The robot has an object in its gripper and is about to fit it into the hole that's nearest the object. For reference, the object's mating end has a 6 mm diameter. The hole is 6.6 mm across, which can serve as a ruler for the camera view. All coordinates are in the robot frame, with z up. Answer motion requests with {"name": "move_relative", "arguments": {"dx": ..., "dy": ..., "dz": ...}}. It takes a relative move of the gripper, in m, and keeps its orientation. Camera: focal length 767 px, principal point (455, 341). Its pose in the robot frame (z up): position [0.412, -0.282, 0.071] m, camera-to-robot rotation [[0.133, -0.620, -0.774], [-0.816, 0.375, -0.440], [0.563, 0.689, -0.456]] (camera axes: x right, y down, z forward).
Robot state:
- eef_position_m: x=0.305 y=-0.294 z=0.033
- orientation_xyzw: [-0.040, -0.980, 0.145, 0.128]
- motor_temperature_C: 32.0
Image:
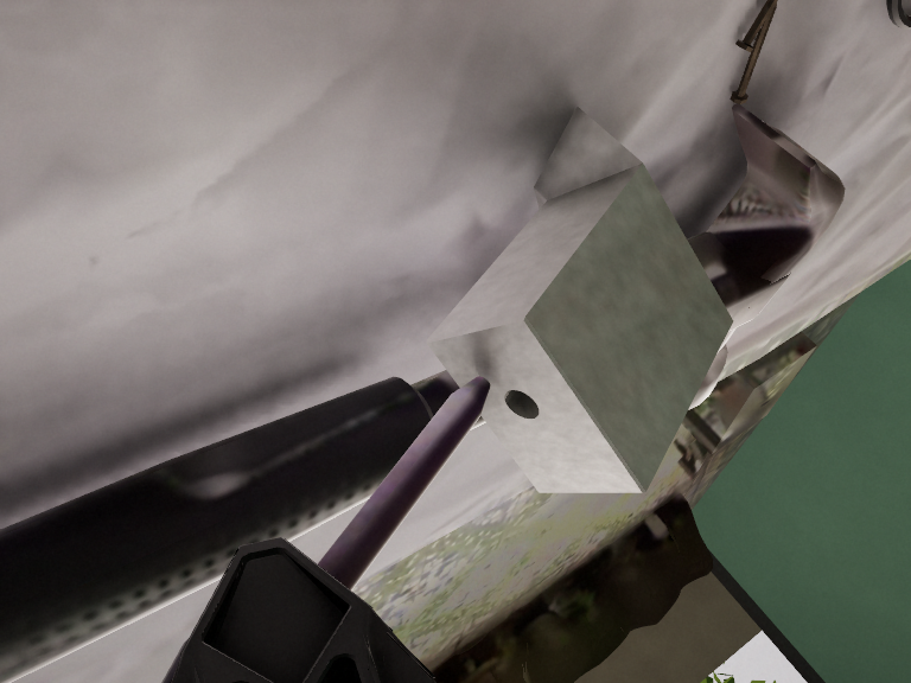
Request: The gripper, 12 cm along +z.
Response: {"name": "move_relative", "arguments": {"dx": 0.000, "dy": 0.000, "dz": 0.120}}

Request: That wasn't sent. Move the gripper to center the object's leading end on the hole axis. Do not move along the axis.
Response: {"name": "move_relative", "arguments": {"dx": -0.002, "dy": -0.003, "dz": 0.007}}
